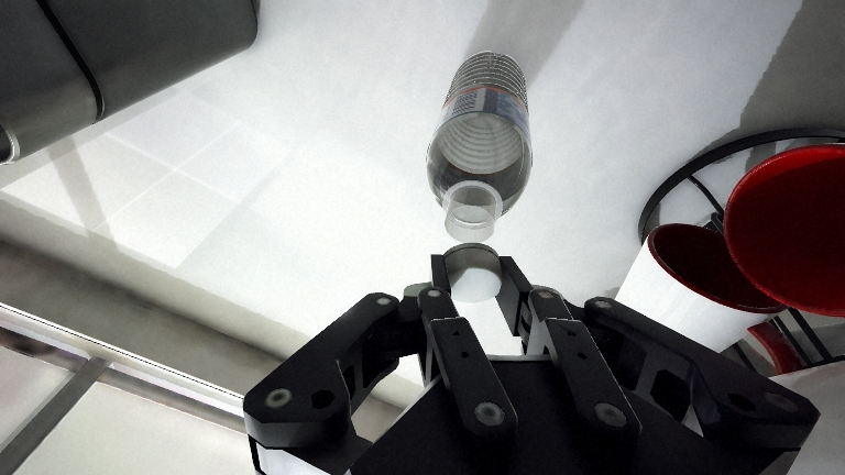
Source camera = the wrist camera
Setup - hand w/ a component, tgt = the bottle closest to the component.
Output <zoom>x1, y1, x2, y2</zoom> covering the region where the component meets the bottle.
<zoom>390, 150, 570, 330</zoom>
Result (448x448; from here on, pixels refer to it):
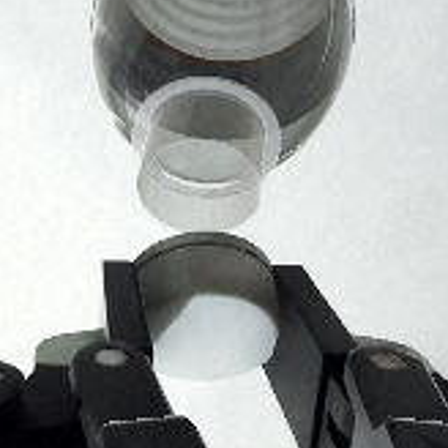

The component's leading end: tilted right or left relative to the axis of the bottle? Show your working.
Leading end at (199, 283)
10 mm back along its center line: (203, 321)
If it were straight, that would be at (194, 321)
The difference has a component of 8.9 px right
At about 5.18 px/mm, that's 8.9 / 5.18 = 1.7 mm
Its tail end leans asin(1.7 / 10) = 10° that way, so its leading end points left
Answer: left

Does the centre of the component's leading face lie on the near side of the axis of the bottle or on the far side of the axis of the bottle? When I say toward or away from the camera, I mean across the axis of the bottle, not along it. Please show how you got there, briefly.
Leading end at (199, 283), bottle at (204, 143)
Gap along the axis ≈ 27.1 mm
Pushed straight on, it lands at (209, 197)
Its miss has a component of 52.3 px to the far side
Scale that way ≈ 3.5 px/mm
Offset = 52.3 / 3.5 = 14.9 mm
Answer: far side

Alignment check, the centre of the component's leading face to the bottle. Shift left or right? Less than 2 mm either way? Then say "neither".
left
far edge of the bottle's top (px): (197, 199)
